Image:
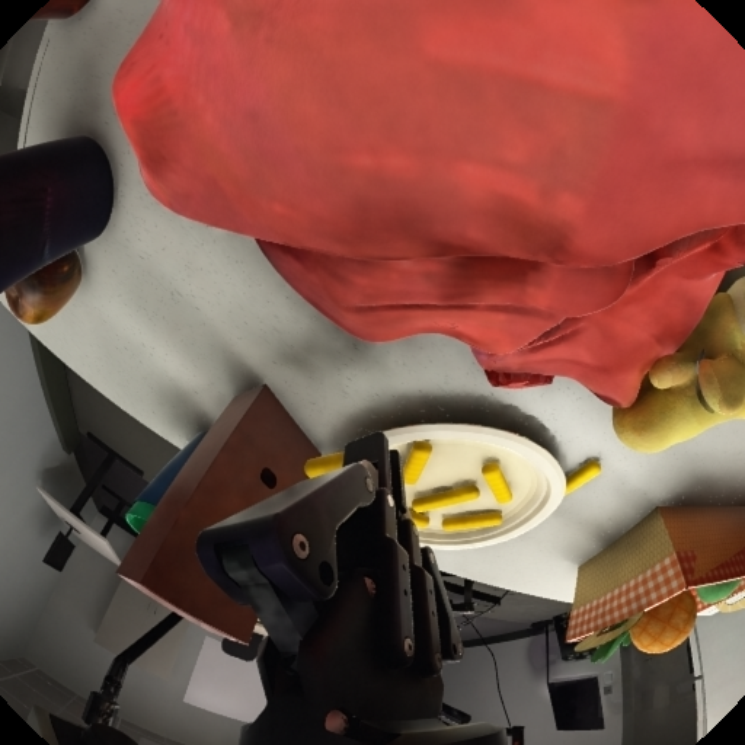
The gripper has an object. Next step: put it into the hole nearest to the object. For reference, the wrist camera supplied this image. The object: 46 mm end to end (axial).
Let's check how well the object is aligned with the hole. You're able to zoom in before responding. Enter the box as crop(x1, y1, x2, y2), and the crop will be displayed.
crop(220, 400, 370, 550)
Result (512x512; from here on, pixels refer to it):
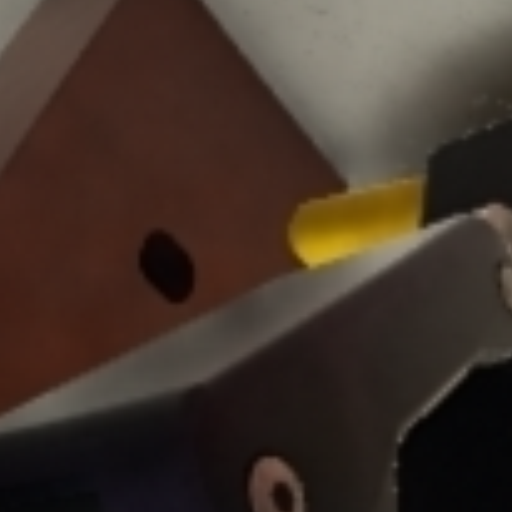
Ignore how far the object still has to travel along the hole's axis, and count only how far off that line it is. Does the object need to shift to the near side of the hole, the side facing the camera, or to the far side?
near
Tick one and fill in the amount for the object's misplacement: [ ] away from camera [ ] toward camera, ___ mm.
Away from camera, 5 mm
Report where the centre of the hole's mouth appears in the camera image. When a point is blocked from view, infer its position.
[167, 267]
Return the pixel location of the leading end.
[304, 242]
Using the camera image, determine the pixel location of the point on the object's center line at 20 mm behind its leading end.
[407, 220]
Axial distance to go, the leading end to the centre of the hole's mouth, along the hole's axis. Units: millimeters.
27 mm
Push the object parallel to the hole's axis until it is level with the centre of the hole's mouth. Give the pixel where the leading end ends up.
[185, 262]
